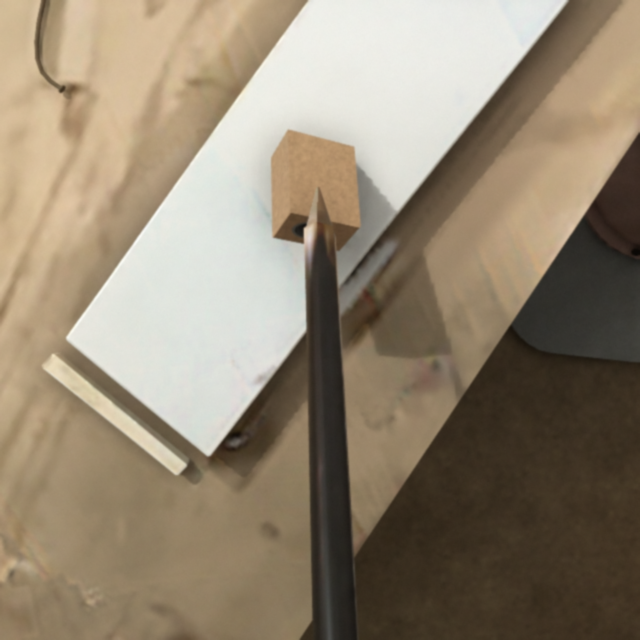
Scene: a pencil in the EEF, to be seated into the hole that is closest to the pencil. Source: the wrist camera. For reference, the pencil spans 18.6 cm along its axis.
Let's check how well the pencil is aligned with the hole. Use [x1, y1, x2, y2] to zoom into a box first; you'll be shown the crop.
[220, 110, 470, 360]
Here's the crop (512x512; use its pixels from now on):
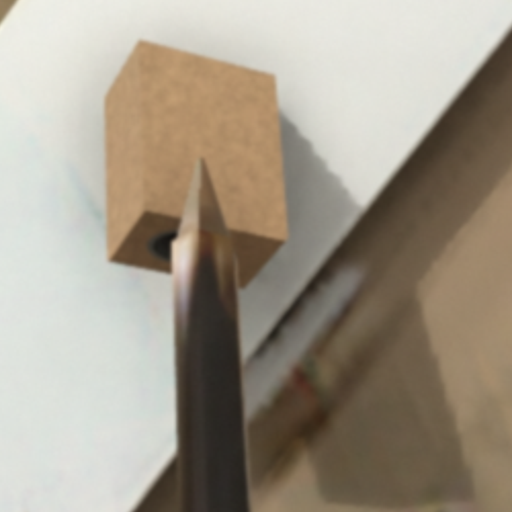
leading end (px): (201, 159)
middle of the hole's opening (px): (179, 246)
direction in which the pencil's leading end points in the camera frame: [-0.03, -0.81, 0.59]
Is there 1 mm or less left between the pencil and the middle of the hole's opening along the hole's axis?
yes
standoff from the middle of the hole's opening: 0.3 mm
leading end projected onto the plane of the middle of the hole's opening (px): (200, 157)
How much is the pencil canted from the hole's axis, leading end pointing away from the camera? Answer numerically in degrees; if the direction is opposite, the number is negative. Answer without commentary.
10
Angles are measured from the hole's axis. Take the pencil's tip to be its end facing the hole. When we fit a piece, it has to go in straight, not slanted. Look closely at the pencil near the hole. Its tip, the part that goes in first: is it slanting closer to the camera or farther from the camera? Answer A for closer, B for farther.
B
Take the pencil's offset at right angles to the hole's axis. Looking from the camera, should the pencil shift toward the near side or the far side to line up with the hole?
Far side
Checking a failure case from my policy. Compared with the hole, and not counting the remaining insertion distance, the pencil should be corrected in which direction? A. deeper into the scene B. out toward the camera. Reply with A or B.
A
